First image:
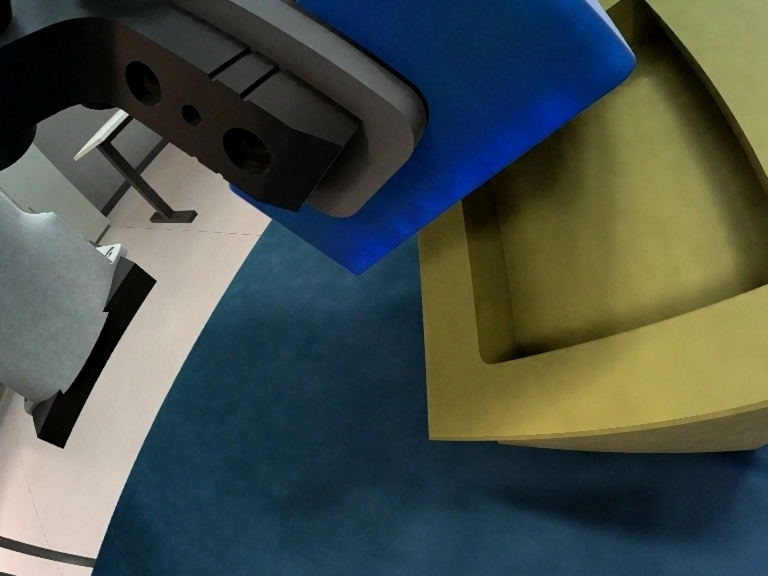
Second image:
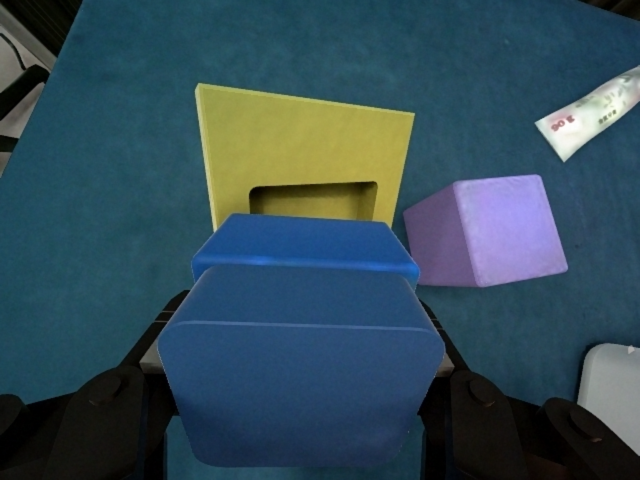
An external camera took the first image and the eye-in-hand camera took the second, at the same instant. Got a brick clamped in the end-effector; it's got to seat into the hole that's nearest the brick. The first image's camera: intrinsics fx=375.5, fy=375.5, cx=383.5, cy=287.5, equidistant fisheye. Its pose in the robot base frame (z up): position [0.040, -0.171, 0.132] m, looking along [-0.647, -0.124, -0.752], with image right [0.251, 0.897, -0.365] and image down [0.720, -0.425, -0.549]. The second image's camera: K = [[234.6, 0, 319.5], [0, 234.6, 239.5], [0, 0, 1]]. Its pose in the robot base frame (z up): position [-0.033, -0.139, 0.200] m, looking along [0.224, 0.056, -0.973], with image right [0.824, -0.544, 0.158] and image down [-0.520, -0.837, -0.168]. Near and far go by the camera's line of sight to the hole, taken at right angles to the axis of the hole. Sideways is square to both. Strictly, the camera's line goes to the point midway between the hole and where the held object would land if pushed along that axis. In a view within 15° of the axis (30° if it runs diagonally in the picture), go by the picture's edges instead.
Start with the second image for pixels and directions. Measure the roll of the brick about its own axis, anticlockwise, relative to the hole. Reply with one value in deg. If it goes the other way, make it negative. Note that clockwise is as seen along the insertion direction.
0
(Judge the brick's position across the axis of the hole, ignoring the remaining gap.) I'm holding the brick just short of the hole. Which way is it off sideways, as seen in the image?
Left.
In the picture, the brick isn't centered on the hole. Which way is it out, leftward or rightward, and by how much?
Leftward, 15.3 mm
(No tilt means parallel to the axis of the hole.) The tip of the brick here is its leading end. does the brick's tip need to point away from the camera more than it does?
no
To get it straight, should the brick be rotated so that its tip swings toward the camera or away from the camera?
Toward the camera
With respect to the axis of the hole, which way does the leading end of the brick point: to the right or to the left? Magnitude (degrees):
Right, 21°
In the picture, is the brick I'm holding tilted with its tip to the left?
No
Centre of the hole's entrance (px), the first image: (575, 168)
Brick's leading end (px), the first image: (485, 109)
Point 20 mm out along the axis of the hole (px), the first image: (511, 124)
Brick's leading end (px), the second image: (306, 283)
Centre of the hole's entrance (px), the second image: (318, 248)
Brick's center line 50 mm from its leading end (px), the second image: (302, 402)
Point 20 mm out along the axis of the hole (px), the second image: (339, 268)
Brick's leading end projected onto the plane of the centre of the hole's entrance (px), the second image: (293, 267)
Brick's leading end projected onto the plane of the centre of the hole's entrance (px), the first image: (531, 138)
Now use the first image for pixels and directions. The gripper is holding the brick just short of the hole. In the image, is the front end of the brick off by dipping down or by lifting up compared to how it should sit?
down
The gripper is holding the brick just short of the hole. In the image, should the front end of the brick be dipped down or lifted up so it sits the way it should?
up
